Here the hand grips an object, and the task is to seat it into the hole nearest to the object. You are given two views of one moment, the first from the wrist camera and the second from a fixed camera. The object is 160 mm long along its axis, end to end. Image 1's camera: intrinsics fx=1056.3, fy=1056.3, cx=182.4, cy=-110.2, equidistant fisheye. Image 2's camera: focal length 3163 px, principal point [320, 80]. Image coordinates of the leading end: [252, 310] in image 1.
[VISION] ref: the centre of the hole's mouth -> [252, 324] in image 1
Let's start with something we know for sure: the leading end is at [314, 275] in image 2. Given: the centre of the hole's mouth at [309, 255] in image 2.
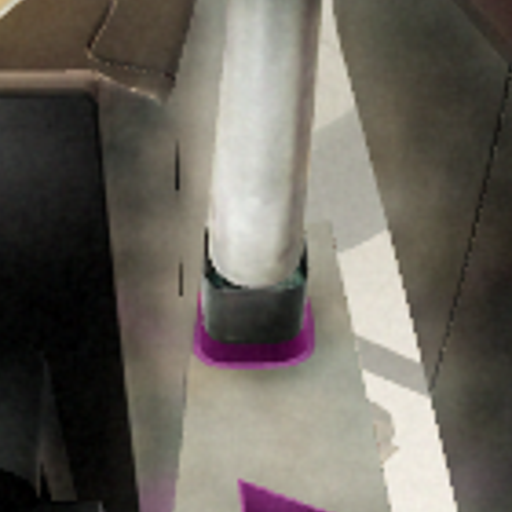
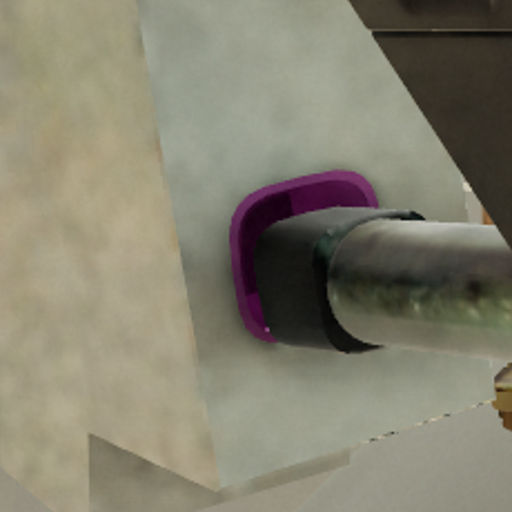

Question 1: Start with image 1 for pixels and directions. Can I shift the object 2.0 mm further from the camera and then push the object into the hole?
No. That move goes the wrong way. Tilt the object's rear end 6° further from the camera, pivoting on its leading end. Shift the object 2.0 mm nearer to the camera. Then guide it straight in.
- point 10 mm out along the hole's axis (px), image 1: [254, 279]
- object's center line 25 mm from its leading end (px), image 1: [257, 201]
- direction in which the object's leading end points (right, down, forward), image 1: [0.02, 0.85, 0.53]
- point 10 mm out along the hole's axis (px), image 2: [355, 270]
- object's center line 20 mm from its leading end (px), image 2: [409, 284]
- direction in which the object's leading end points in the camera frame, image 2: [-0.47, 0.01, 0.88]
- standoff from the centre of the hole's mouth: 0.9 mm
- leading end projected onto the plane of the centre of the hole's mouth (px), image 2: [310, 274]
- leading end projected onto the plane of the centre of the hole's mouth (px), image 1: [252, 314]
